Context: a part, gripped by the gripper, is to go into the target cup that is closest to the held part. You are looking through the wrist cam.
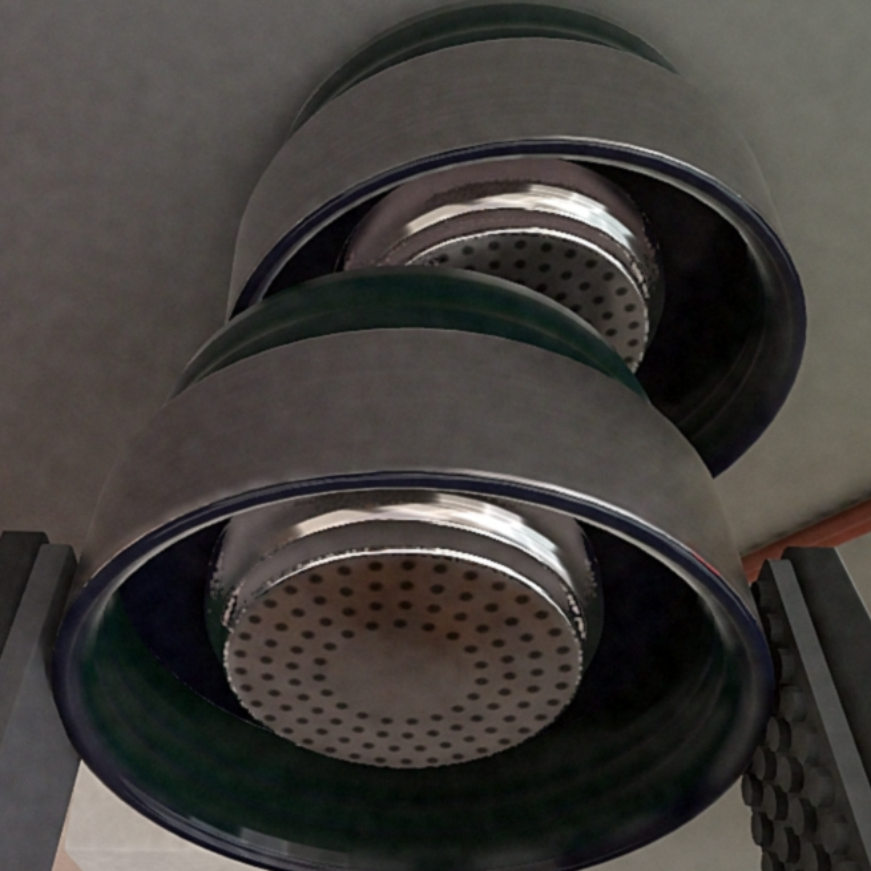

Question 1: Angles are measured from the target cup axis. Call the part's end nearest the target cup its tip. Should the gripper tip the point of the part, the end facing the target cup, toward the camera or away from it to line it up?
Toward the camera
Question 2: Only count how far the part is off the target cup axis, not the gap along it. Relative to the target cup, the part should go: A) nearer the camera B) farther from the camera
A
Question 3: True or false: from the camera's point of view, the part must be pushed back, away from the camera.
False
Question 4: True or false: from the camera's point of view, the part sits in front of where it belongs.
False
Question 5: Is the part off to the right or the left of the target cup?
It's off to the left.
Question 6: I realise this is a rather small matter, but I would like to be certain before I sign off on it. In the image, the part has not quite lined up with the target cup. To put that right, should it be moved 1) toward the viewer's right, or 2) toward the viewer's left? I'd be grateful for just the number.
1
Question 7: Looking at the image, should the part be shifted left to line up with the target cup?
No
